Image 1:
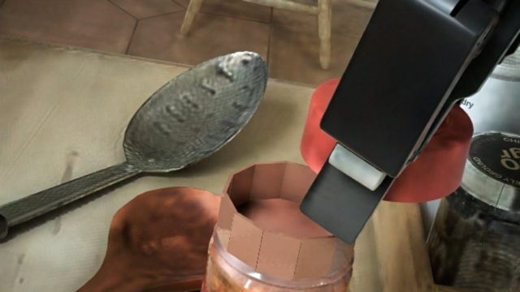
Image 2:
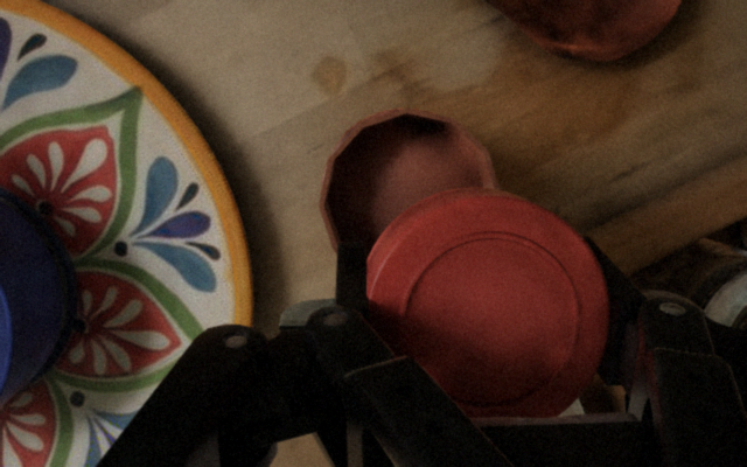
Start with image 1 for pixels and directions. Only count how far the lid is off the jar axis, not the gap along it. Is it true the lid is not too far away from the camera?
No
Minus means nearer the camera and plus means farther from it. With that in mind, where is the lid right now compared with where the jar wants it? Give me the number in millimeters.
+6.1 mm
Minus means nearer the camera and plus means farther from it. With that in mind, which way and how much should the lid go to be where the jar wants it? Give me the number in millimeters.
-6.1 mm
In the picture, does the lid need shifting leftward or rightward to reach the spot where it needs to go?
It needs shifting leftward.
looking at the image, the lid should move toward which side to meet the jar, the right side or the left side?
the left side
